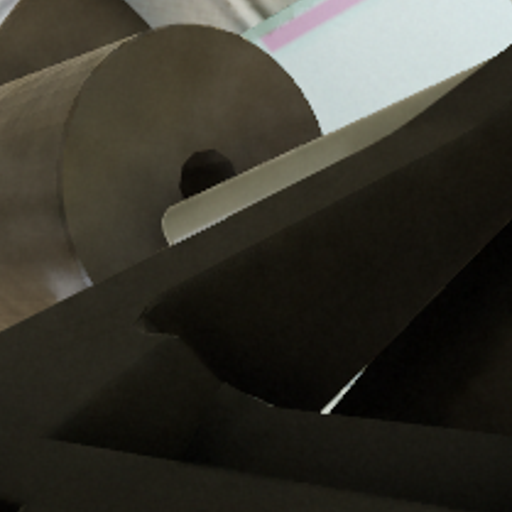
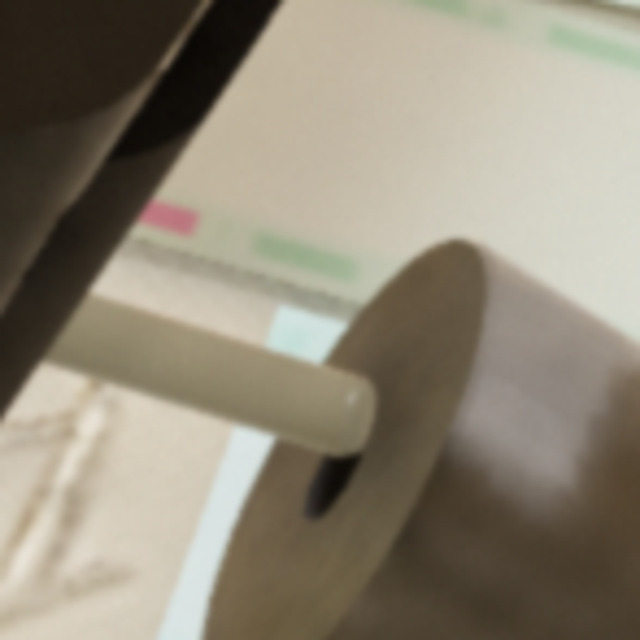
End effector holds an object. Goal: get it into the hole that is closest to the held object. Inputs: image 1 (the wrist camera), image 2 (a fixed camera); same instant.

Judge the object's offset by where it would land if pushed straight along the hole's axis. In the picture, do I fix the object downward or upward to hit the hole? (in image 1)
Fix it upward in the picture.
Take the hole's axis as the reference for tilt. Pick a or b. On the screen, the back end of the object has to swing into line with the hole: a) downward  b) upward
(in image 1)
a
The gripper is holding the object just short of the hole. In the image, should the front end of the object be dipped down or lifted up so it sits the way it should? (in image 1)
up
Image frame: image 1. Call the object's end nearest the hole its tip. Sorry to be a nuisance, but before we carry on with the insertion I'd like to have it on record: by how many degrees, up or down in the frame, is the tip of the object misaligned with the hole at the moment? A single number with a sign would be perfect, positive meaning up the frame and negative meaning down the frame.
-15°
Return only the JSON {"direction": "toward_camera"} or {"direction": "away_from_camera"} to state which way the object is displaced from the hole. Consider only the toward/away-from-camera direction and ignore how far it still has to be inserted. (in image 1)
{"direction": "toward_camera"}
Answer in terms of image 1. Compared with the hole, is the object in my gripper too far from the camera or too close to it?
It's too close to the camera.
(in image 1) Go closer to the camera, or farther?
Farther.
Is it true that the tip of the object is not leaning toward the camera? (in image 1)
No
